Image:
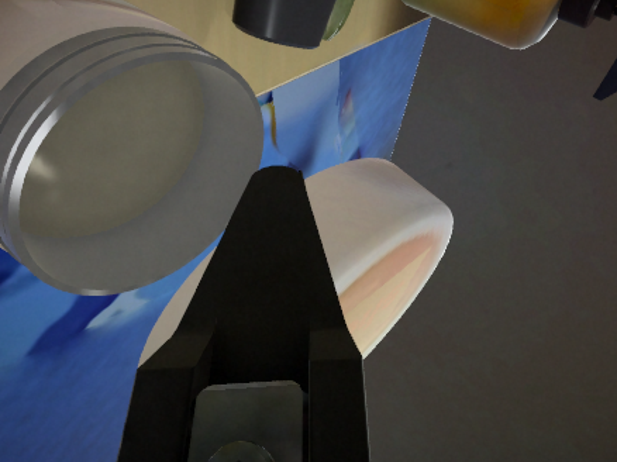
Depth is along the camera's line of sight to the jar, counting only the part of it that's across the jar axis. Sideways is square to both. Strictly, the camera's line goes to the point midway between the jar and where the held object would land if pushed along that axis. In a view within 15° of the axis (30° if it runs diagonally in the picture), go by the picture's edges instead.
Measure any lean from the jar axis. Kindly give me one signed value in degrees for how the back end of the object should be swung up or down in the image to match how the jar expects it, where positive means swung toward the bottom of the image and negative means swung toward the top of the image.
-8°
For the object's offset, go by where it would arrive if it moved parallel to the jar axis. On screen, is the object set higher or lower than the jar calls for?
lower
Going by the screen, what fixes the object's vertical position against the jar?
Bring it higher
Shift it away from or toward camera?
Toward
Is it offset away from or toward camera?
Away
